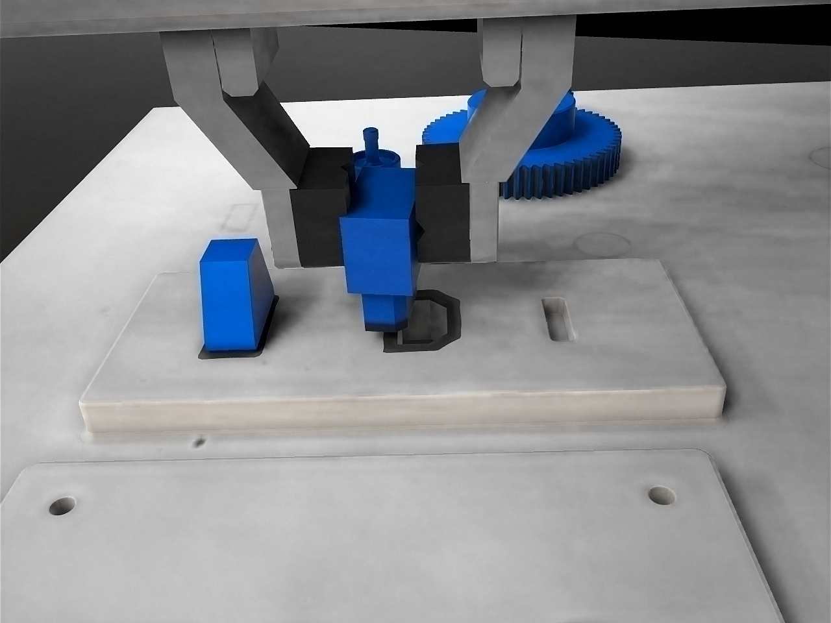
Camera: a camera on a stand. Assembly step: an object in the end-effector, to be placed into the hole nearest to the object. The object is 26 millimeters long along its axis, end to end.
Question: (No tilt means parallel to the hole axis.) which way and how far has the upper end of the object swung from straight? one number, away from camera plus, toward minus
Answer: -4°
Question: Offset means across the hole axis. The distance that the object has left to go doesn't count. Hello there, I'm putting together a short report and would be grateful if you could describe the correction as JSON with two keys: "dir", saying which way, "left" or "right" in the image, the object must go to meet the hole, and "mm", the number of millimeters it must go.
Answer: {"dir": "right", "mm": 5.9}
